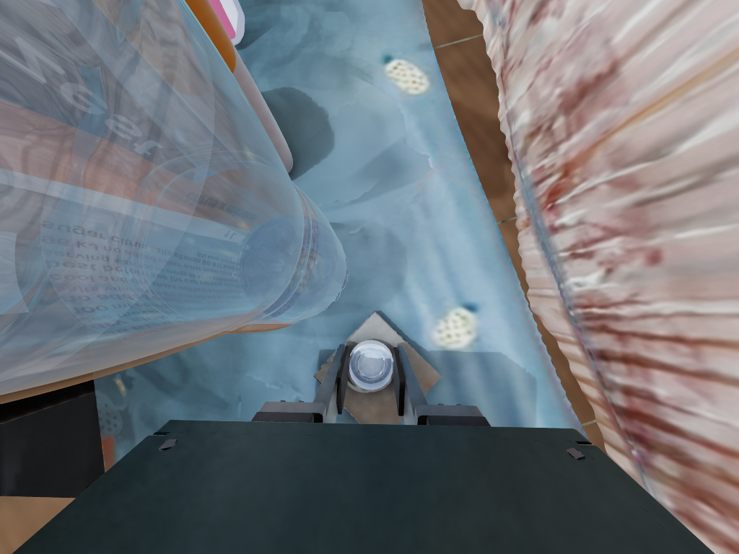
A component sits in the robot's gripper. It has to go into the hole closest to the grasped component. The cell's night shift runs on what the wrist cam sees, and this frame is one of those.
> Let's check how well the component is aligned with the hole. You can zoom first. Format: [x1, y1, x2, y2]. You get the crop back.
[330, 290, 450, 410]
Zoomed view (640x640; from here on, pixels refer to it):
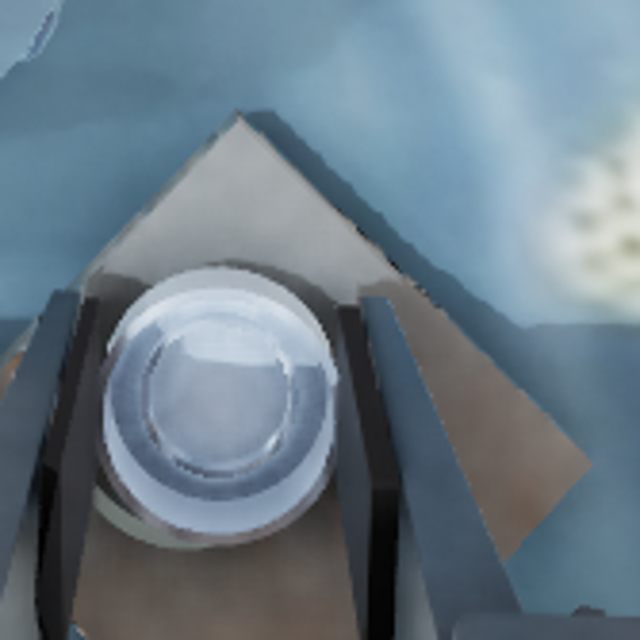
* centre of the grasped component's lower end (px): (218, 385)
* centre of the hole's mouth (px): (185, 422)
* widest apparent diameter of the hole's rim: 251 px
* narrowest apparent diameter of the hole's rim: 240 px
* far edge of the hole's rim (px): (181, 549)
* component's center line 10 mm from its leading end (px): (218, 410)
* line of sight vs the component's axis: 19°
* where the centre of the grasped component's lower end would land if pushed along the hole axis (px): (218, 376)
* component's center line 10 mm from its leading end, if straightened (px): (219, 406)
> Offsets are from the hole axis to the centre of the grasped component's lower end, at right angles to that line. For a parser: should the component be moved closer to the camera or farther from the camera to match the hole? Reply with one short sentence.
It should be moved farther from the camera.
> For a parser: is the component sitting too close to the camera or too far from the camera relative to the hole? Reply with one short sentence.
It is too close to the camera.
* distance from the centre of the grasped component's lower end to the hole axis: 8.2 mm
